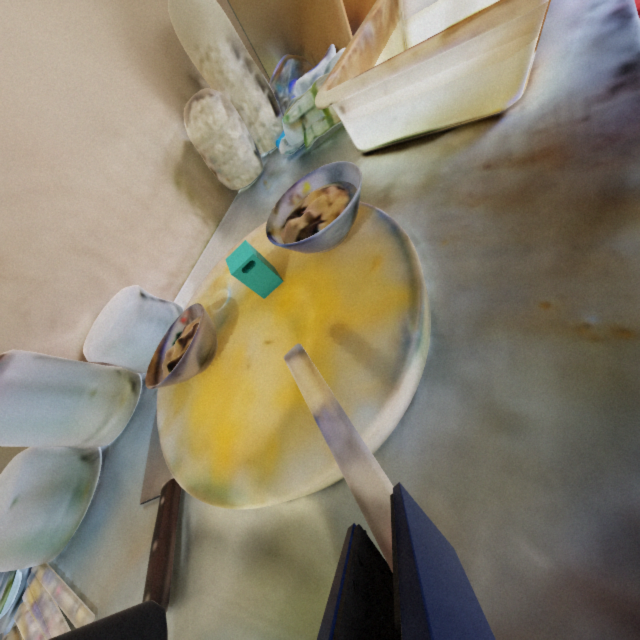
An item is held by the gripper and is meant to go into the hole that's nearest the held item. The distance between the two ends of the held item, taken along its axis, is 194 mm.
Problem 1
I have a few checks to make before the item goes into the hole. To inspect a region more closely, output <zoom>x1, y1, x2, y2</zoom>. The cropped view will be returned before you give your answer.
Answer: <zoom>200, 190, 430, 420</zoom>
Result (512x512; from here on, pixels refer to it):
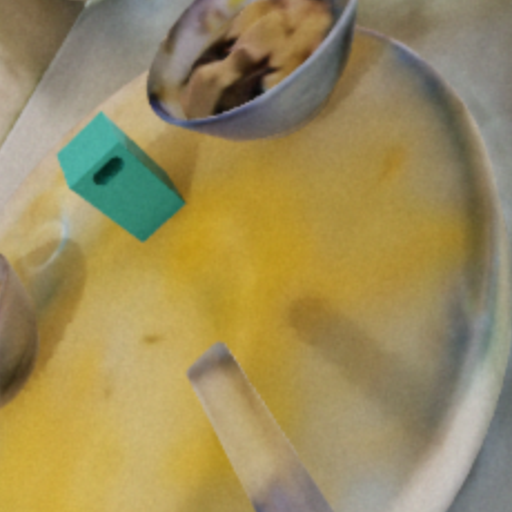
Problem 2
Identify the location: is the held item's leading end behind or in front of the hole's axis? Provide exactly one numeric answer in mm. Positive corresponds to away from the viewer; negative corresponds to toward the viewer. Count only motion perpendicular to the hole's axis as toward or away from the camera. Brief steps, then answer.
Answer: Leading end at (206, 360), hole at (108, 171)
Gap along the axis ≈ 151.6 mm
Pushed straight in, it lands at (106, 160)
Its miss has a component of 11.0 px toward the viewer
Scale that way ≈ 1.68 px/mm
Offset = 11.0 / 1.68 = 6.5 mm
So: -6.5
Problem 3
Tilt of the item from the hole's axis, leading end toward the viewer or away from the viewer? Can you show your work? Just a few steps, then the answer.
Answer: Leading end at (206, 360)
50 mm back along its center line: (268, 469)
If it were straight, that would be at (268, 485)
The difference has a component of 11.5 px toward the viewer
At about 1.43 px/mm, that's 11.5 / 1.43 = 8.0 mm
Its back end leans asin(8.0 / 50) = 9° that way, so its leading end points away from the viewer
So: Away
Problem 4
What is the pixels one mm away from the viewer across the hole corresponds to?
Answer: 1.6
